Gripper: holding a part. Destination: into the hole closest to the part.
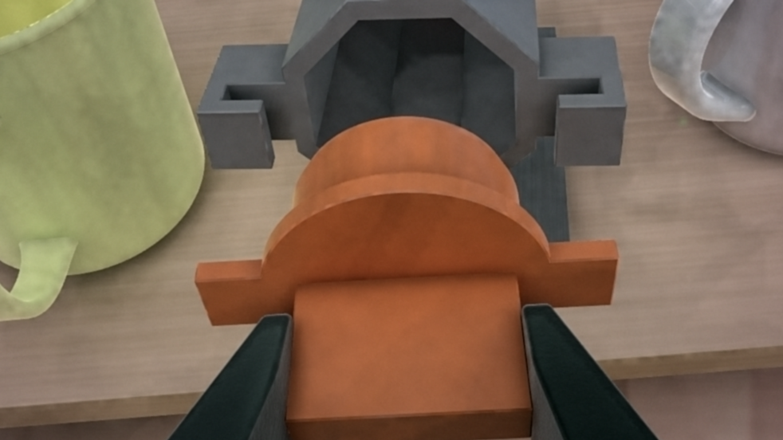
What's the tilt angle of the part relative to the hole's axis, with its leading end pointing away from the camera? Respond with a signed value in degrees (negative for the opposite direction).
-4
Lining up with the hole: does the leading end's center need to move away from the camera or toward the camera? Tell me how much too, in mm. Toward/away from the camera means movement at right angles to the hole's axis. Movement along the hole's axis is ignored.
toward, 0.3 mm
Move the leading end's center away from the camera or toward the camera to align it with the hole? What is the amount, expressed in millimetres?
toward, 0.3 mm
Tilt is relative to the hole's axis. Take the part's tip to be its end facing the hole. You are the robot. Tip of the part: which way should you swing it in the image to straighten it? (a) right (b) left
a
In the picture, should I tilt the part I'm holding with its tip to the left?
No
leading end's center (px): [405, 193]
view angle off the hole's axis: 36°
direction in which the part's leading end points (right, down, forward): [-0.02, -0.74, 0.67]
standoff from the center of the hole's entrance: 23.8 mm
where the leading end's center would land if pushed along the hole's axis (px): [414, 112]
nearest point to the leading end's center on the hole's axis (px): [403, 192]
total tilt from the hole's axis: 6°
